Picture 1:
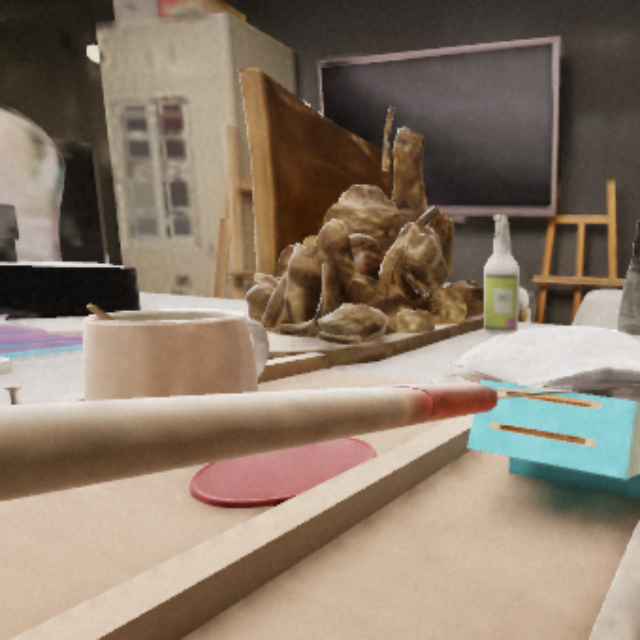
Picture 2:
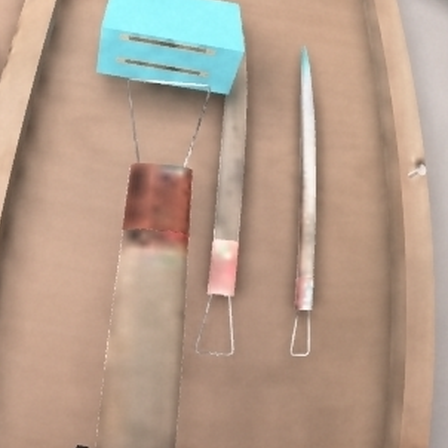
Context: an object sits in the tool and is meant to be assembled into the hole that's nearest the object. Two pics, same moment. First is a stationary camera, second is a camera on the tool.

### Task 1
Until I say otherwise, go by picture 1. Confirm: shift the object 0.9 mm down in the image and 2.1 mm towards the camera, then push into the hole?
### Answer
Not yet. That move goes the wrong way. Swing the object's tail end 9 degrees up in the image, pivoting on its leading end. Roll it 7 degrees clockwise, as seen from its tail end. Shift the object 0.9 mm down in the image and 2.1 mm away from the camera. Then guide it straight in.
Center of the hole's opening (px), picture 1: (547, 397)
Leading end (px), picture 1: (525, 390)
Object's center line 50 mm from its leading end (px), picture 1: (455, 398)
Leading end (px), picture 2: (169, 81)
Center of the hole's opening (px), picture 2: (167, 44)
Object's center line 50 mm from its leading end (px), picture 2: (161, 171)
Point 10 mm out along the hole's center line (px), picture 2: (166, 56)
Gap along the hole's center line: 30.1 mm
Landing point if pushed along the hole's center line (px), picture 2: (172, 44)
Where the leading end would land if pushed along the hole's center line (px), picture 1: (551, 397)
